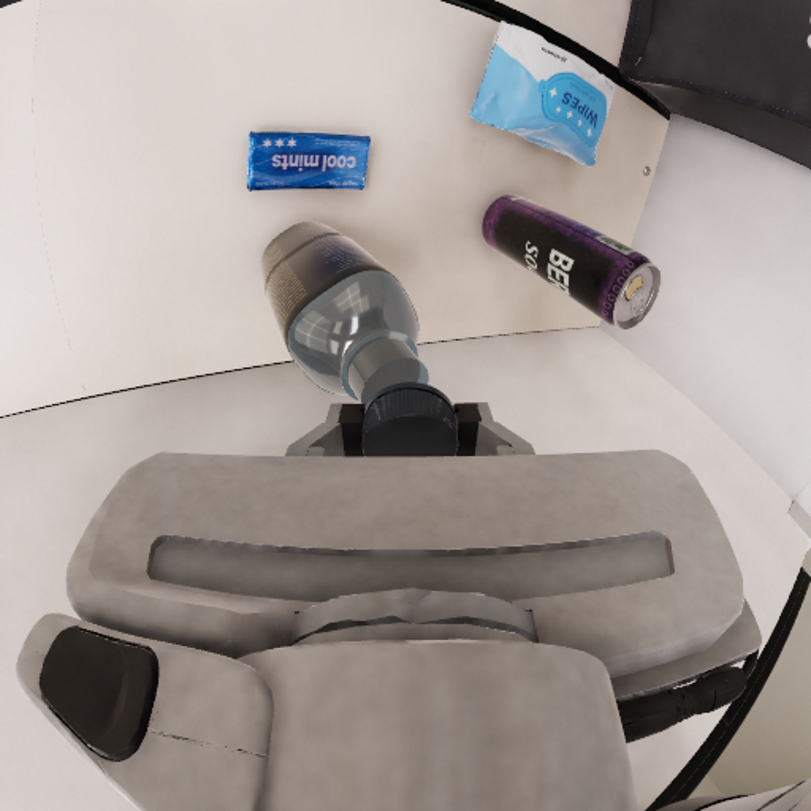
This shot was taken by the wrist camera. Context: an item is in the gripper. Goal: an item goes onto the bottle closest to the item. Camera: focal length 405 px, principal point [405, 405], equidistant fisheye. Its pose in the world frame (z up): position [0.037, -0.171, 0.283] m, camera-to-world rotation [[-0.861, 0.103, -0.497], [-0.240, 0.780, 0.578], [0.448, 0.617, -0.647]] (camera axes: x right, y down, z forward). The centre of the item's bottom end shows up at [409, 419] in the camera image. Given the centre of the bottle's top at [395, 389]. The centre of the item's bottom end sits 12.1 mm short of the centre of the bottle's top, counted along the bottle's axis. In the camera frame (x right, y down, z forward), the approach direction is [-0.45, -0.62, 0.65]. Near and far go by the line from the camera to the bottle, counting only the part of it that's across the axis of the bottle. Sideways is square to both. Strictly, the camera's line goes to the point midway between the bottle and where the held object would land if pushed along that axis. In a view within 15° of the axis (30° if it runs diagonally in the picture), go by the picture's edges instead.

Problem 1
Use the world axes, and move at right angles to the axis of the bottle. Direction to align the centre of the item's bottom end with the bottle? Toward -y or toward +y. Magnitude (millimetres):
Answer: 7.0 mm -y

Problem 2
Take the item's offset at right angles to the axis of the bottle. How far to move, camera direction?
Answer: 7.1 mm toward the camera.

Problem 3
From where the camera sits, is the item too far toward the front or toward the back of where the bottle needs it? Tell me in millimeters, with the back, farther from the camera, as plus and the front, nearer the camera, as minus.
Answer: +7.1 mm

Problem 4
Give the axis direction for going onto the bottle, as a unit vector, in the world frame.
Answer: [0.00, 0.00, -1.00]

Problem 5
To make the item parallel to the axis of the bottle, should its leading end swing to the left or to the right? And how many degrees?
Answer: 22.0° left

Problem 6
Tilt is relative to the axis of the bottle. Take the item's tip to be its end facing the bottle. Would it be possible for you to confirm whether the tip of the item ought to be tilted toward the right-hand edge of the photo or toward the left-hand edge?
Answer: It ought to be tilted toward the left-hand edge.

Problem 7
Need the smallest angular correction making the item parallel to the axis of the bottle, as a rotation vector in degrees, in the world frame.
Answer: [3, -27, 0]

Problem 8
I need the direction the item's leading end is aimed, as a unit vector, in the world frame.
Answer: [-0.45, -0.05, -0.89]

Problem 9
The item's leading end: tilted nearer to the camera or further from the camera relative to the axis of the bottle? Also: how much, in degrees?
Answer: 16.2° further

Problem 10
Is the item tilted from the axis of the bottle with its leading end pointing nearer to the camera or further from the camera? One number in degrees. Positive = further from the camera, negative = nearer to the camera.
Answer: 16.2

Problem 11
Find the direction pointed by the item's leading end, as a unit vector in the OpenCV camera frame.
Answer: [0.00, -0.63, 0.77]

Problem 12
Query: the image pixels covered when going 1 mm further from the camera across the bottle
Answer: 1.6

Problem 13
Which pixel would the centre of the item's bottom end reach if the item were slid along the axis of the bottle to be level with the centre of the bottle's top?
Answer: [397, 401]

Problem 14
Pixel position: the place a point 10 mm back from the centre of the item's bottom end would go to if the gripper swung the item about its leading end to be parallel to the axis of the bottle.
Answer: [420, 434]

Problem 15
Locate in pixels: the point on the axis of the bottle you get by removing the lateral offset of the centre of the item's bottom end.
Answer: [408, 406]
